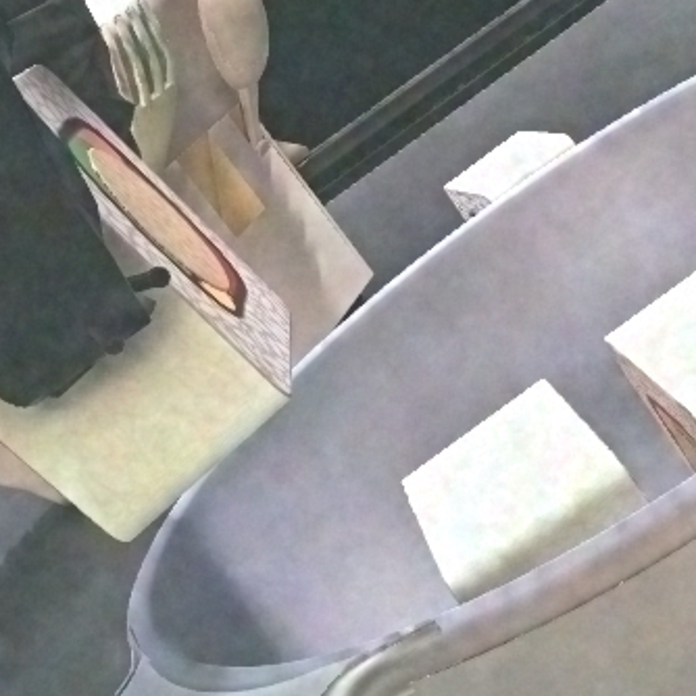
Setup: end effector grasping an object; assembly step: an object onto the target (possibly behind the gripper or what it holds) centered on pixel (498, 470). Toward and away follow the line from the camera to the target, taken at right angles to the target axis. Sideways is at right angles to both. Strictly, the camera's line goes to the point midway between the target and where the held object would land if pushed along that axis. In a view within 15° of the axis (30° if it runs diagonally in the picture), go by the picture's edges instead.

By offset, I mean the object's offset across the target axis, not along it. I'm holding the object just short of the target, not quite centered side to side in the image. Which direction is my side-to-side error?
Leftward.

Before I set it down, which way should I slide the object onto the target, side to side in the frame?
Right

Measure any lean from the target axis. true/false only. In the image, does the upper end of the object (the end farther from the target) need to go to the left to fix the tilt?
false

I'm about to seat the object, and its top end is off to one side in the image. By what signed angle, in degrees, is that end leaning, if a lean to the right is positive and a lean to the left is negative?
-7°

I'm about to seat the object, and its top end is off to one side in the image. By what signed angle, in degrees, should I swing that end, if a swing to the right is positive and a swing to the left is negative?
7°

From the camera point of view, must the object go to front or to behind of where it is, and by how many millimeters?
To front, 5 mm

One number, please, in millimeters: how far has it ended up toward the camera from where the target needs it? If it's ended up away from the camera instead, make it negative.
-5 mm

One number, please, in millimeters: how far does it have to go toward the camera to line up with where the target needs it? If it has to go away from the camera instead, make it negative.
+5 mm
